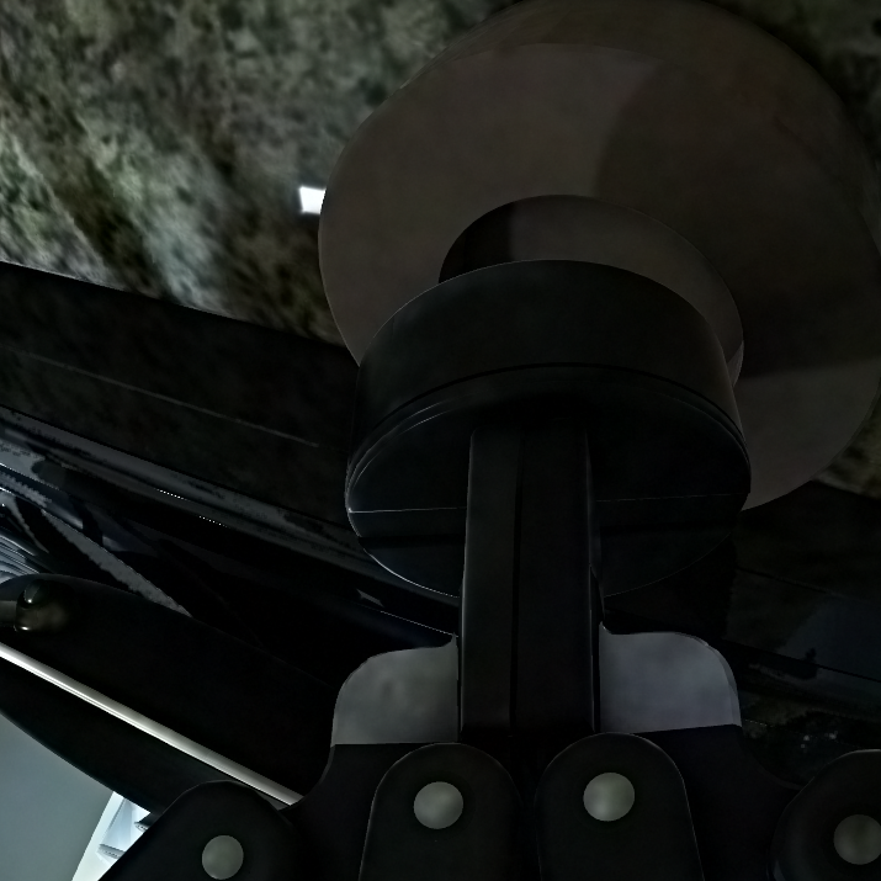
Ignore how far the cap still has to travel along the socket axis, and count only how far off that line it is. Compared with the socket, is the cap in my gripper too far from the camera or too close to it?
It's too close to the camera.
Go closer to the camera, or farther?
Farther.
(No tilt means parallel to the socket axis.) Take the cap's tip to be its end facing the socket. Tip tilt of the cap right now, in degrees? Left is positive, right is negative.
+21°
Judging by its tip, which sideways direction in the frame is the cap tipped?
Left
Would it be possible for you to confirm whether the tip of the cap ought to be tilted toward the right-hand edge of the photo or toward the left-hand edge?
It ought to be tilted toward the right-hand edge.
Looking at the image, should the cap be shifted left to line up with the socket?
No
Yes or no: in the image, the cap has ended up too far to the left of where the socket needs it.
Yes
